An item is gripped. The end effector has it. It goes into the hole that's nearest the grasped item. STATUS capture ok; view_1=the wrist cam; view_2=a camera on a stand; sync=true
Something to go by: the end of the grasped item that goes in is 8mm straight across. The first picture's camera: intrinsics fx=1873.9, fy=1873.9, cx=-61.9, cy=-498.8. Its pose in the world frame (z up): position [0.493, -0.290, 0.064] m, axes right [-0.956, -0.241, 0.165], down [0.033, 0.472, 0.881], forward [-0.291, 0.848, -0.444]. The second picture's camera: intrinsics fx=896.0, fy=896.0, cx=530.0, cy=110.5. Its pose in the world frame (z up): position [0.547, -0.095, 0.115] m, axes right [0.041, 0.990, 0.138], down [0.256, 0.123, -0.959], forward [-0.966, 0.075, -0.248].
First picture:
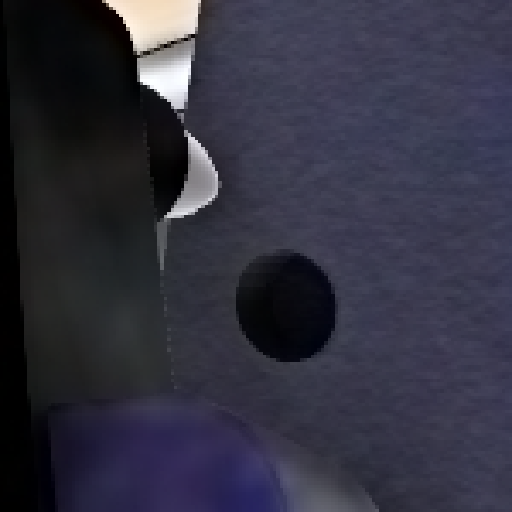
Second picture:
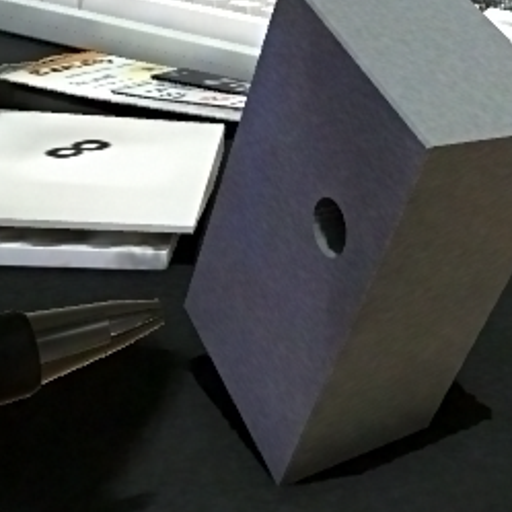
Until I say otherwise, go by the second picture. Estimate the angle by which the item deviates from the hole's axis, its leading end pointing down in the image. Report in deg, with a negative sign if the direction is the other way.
-3.1

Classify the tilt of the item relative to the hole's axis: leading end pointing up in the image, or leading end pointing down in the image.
up

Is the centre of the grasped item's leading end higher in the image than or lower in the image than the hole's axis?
lower

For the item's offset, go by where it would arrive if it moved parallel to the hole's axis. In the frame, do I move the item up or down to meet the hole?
up

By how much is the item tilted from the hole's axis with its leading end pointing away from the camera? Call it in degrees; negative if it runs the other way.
-2.9

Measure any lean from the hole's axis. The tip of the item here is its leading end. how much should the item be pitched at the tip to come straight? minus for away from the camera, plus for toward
-2.9°

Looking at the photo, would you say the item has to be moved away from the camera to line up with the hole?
No

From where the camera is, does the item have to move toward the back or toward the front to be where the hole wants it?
front
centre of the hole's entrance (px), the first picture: [285, 305]
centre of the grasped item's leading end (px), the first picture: [198, 182]
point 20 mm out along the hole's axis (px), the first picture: [212, 310]
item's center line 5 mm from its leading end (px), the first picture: [178, 176]
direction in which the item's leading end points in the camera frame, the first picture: [0.45, 0.40, 0.80]
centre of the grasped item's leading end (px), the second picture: [159, 312]
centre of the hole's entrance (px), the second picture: [329, 227]
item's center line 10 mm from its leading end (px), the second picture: [85, 333]
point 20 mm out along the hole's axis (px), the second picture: [207, 251]
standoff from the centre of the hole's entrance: 25.2 mm
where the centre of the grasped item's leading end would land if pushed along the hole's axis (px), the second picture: [314, 275]
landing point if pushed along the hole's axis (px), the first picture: [289, 190]
